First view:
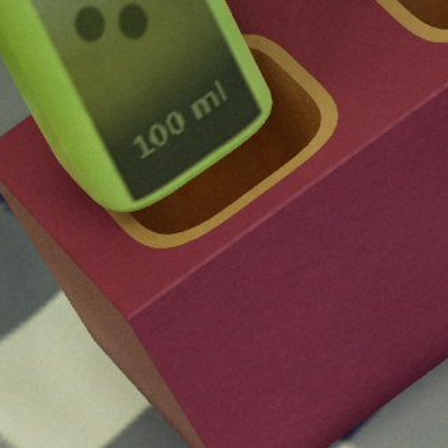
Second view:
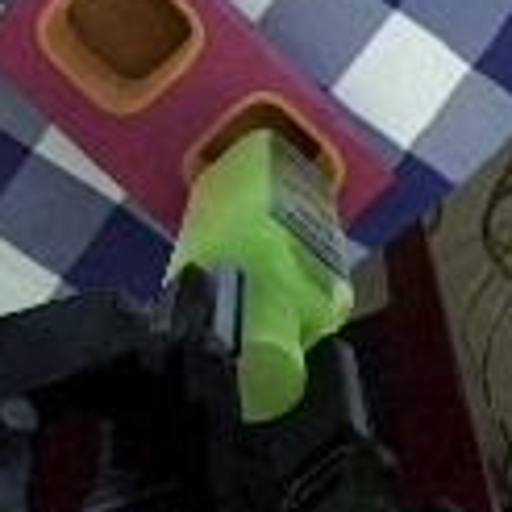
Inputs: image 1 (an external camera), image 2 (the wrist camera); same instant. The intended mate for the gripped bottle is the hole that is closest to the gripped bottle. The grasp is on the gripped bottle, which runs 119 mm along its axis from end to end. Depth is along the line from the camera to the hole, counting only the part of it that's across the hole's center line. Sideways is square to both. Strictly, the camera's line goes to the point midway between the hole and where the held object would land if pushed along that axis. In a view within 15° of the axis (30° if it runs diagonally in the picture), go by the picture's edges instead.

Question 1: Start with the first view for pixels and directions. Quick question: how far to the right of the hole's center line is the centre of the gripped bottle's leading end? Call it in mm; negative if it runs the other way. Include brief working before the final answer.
Leading end at [164, 130], hole at [205, 139]
Gap along the axis ≈ 3.1 mm
Pushed straight in, it lands at [171, 140]
Its miss has a component of 30.7 px to the left
Scale that way ≈ 5.21 px/mm
Offset = 30.7 / 5.21 = 5.9 mm
=> -5.9

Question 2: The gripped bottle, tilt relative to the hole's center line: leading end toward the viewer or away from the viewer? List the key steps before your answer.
Leading end at [164, 130]
20 mm back along its center line: [123, 54]
If it were straight, that would be at [123, 58]
The difference has a component of 3.9 px away from the viewer
At about 3.25 px/mm, that's 3.9 / 3.25 = 1.2 mm
Its tail end leans asin(1.2 / 20) = 3° that way, so its leading end points toward the viewer
=> toward

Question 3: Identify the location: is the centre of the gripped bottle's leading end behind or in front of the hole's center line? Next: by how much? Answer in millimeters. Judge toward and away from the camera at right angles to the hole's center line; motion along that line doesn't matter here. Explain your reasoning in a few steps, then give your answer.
The first view: leading end at [164, 130], hole at [205, 139]
The second view: leading end at [262, 195], hole at [263, 171]
Let g be the gap along the axis, d the offset away from the first view's camera, and s the offset to the right in the first view
s ≈ -5.9 mm
In the first view it looks 5.3 mm out along the axis: 0.77 g + 0.63 d = 5.3
In the second view it looks -1.6 mm across the axis (right is positive): -0.89 d - 0.45 s = -1.6
Solving: g = 3.0 mm, d = 4.8 mm
=> behind, 4.8 mm
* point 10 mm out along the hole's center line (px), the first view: [185, 103]
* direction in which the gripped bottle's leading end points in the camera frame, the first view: [0.36, 0.68, 0.64]
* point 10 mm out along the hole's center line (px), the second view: [265, 180]
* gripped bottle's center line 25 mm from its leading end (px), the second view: [261, 224]
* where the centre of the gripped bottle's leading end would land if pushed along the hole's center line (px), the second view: [262, 192]

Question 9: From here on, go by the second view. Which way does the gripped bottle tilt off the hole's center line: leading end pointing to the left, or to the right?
right

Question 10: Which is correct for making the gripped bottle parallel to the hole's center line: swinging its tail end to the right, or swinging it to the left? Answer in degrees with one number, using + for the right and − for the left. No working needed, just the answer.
4
